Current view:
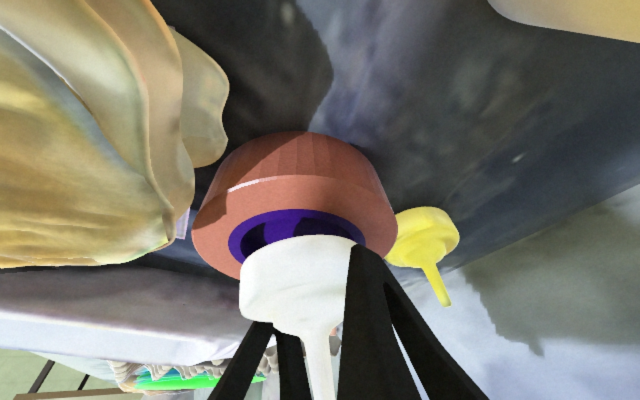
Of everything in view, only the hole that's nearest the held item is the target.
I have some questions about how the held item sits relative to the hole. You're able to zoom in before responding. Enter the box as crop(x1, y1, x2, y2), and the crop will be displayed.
crop(140, 90, 450, 400)
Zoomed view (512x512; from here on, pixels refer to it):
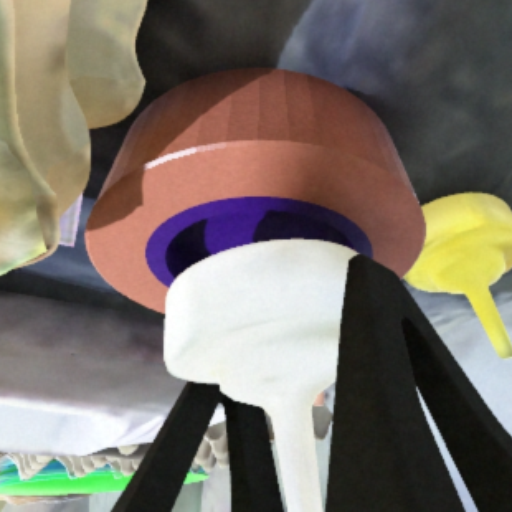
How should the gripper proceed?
Tilt the held item's back end 7 degrees left and 3 degrees toward the camera, pivoting on its leading end. Move the held item 2.7 mm left and 4.4 mm away from the camera. Then push it straight in.
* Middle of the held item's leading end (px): (274, 288)
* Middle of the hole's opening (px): (264, 266)
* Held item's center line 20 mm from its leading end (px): (285, 367)
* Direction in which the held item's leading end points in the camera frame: [-0.18, -0.75, 0.63]
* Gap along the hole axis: 9.5 mm
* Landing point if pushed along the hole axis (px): (273, 259)
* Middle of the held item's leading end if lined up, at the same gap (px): (264, 296)
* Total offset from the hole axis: 5.1 mm
